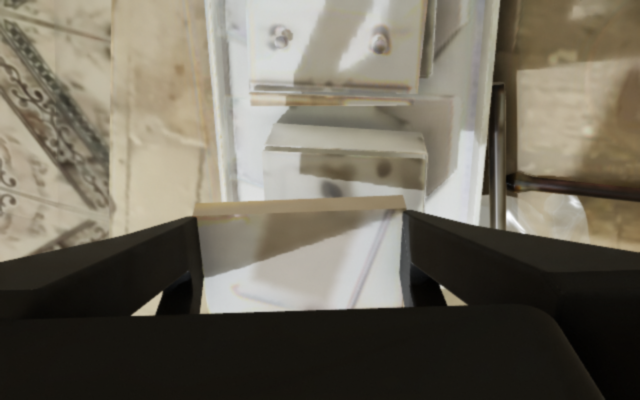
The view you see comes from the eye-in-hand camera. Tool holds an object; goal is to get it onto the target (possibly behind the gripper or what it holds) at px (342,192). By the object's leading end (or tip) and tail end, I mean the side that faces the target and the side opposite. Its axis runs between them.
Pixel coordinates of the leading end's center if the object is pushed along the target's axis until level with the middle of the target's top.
(326,192)
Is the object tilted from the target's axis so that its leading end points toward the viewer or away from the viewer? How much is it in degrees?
toward, 3°
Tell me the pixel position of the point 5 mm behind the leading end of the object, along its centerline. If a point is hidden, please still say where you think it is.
(303,260)
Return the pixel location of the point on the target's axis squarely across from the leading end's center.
(322,248)
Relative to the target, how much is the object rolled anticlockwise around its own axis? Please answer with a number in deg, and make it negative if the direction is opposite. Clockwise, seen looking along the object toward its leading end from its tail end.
+1
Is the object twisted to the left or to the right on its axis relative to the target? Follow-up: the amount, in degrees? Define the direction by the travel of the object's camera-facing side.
left, 1°
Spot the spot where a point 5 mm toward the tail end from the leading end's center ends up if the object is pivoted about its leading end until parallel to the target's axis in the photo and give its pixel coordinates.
(298,258)
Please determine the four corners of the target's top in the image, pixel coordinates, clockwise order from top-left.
(260,150), (428,157), (423,235), (264,224)
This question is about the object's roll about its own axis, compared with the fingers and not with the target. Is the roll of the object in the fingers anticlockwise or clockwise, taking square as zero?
anticlockwise
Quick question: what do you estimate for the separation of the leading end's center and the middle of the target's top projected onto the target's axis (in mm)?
32.3 mm
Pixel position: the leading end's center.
(303,247)
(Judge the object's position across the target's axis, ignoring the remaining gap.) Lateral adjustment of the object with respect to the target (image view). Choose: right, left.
Right
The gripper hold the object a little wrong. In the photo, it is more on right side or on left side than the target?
Left side
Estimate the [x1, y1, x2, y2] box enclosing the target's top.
[260, 150, 428, 235]
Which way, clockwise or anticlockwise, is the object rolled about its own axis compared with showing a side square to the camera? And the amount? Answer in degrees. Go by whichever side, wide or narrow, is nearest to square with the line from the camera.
anticlockwise, 3°
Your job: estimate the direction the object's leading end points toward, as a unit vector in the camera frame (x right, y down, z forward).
[-0.03, -0.53, 0.85]
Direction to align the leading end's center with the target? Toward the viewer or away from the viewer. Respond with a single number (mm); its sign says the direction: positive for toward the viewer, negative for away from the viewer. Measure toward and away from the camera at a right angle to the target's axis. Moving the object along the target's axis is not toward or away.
+1.8
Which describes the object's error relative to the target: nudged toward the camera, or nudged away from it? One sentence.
It's nudged away from the camera.
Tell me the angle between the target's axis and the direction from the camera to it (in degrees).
25°
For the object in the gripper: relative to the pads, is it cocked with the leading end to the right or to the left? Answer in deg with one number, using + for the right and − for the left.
0
